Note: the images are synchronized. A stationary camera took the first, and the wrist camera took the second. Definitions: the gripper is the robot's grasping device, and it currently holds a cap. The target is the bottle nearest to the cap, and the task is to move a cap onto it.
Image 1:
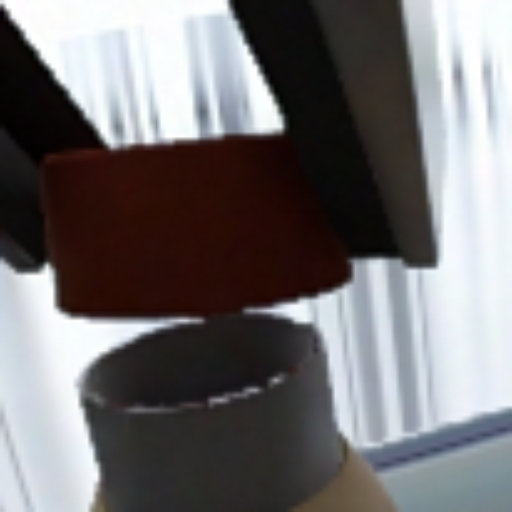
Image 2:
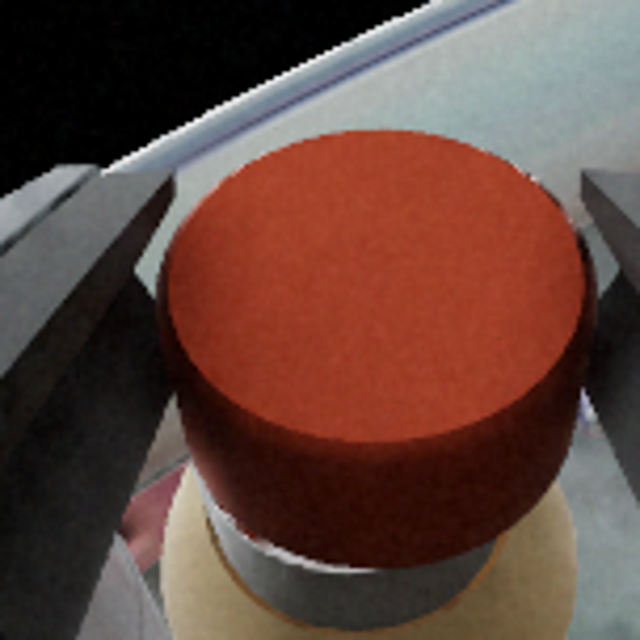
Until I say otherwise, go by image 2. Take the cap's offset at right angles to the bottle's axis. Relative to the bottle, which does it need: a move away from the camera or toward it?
away
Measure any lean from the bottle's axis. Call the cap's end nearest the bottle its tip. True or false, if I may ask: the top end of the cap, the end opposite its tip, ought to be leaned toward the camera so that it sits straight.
True
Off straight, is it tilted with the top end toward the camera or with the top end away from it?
Top away
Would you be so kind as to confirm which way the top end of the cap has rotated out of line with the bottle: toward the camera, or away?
Away
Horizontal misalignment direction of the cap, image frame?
right
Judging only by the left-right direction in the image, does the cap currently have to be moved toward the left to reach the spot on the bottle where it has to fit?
Yes
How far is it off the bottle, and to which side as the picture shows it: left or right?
3 mm to the right
